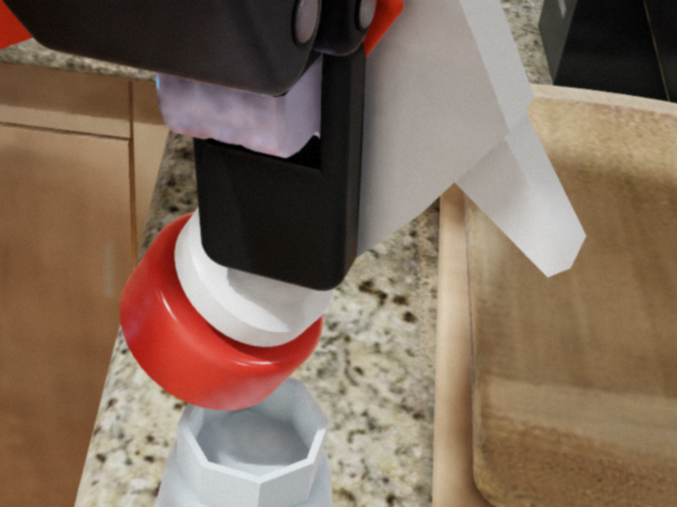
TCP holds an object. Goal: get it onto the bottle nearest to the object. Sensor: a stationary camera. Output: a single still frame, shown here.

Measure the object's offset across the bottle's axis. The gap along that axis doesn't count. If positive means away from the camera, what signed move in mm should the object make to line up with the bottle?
-10.7 mm
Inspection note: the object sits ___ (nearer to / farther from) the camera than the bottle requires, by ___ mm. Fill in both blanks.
Farther from, 10.7 mm
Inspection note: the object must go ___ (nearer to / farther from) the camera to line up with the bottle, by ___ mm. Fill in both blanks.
Nearer to, 10.7 mm
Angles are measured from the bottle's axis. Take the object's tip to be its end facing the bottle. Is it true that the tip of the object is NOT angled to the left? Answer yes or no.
no
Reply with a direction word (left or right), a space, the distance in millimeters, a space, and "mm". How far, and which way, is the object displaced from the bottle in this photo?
left 9.6 mm
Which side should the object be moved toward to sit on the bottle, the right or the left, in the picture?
right
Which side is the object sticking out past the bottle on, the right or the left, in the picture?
left
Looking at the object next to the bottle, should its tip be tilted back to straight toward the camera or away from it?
Its tip should be tilted back toward the camera.
